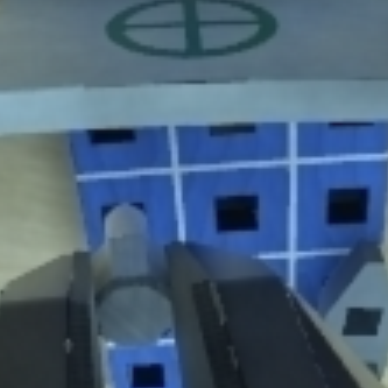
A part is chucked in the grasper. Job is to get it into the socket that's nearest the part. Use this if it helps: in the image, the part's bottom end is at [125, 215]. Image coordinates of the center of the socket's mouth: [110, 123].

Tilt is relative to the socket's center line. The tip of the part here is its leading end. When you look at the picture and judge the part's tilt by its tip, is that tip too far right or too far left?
The tip is too far left.
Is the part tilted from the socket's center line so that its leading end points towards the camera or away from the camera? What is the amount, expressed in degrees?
away, 7 deg
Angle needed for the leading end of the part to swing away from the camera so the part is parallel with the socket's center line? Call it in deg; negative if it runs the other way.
-7
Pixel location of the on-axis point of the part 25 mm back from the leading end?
[134, 308]
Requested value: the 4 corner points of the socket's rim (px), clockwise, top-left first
[85, 105], [129, 101], [134, 140], [91, 143]
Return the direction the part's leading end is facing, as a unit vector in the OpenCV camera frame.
[-0.01, -0.51, 0.86]
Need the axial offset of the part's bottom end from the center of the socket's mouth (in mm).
27.1 mm
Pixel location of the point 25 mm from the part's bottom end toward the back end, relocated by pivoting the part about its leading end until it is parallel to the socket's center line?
[117, 325]
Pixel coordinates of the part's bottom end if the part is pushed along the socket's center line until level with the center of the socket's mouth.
[130, 130]
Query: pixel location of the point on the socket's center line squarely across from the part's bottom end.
[100, 206]
